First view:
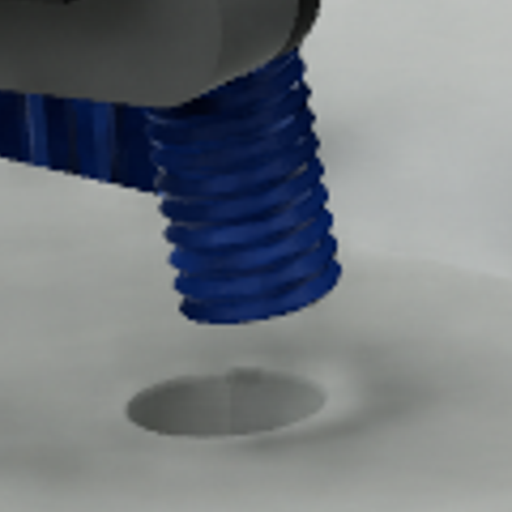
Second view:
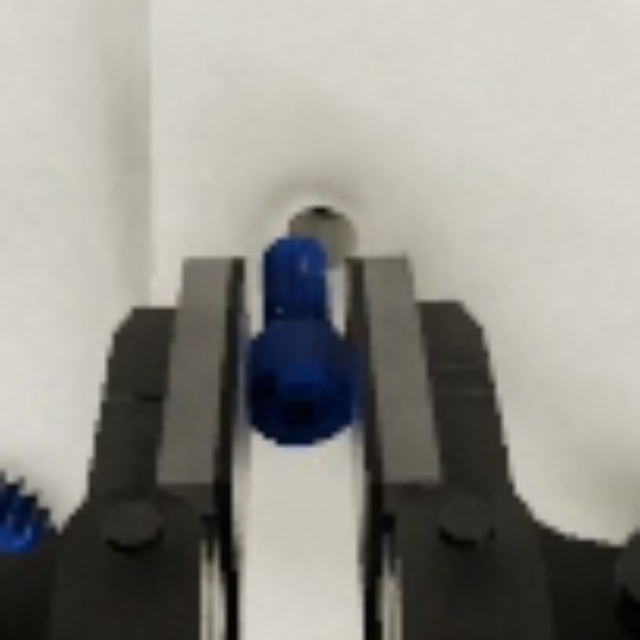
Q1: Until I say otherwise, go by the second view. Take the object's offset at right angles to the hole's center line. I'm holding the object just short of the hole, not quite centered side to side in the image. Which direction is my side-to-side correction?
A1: Rightward.

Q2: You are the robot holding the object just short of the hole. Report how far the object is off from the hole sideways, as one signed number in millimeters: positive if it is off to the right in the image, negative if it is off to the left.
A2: -2.9 mm

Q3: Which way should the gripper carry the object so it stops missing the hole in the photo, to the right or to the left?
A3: It should carry it to the right.

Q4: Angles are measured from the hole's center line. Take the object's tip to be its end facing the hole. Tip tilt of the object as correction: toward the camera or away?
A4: As correction, the tip should be tilted 3° away from the camera.

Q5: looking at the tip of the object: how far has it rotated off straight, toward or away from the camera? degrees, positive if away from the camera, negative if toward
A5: -3°

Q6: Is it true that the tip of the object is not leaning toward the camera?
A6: No

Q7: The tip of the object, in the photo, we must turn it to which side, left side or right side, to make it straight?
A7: right

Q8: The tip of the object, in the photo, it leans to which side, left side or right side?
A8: left

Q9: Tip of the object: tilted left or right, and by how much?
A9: Left by 5°
